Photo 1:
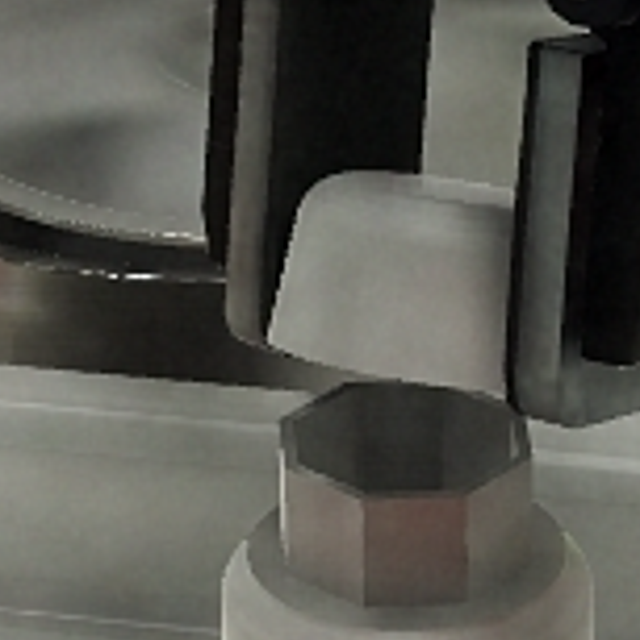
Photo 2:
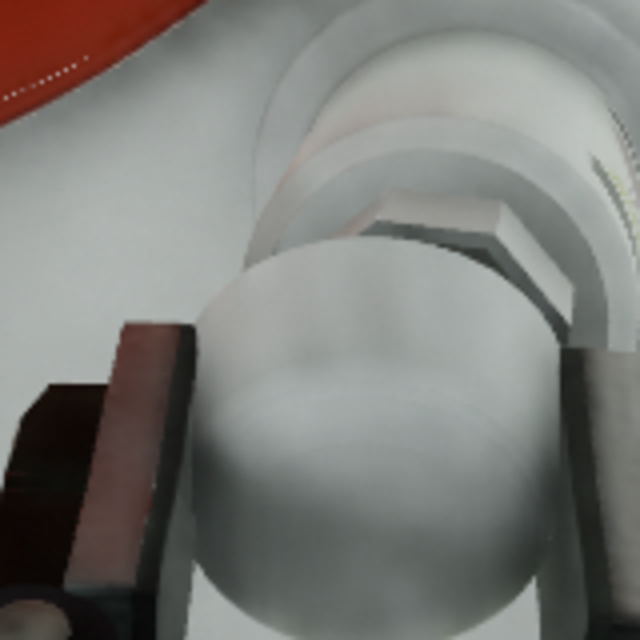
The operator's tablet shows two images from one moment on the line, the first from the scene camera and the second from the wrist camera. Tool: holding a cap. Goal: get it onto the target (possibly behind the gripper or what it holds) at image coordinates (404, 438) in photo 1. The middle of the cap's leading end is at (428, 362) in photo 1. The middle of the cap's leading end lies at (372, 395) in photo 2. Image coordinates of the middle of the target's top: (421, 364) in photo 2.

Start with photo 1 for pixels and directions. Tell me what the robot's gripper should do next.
Tilt the cap's back end 9° to the left and 20° toward the viewer, pivoting on its leading end. Move the cap 2.4 mm to the left and 2.0 mm away from the viewer. Then guide it straight on.
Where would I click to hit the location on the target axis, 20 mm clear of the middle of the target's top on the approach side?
(402, 259)
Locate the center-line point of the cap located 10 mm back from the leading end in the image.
(443, 262)
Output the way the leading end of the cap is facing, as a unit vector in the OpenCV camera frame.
[-0.14, 0.98, 0.10]
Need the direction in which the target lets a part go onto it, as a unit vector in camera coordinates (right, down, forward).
[0.02, 0.90, 0.44]
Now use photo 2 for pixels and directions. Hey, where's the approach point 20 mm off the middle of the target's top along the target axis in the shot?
(398, 441)
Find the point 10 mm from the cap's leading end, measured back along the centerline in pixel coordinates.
(368, 477)
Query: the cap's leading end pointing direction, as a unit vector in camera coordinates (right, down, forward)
[0.04, -0.56, 0.83]
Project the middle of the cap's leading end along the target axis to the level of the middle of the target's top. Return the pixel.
(384, 360)
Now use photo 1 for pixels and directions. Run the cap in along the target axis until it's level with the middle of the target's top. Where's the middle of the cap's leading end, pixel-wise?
(429, 447)
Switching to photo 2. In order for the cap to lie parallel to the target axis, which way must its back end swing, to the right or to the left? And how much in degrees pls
10° left
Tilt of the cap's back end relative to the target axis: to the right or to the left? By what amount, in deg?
10° right
